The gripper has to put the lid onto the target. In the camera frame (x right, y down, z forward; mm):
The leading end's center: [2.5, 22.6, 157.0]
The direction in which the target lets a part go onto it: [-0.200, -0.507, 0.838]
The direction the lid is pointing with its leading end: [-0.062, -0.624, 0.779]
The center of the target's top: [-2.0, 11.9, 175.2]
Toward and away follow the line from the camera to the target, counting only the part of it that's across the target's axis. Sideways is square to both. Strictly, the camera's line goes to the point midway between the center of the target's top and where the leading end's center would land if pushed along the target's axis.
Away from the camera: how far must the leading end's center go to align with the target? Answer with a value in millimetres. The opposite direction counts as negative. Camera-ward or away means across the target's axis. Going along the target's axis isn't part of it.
0.2

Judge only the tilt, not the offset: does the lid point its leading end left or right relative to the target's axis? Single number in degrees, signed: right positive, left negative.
10

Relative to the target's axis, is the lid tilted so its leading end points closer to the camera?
yes
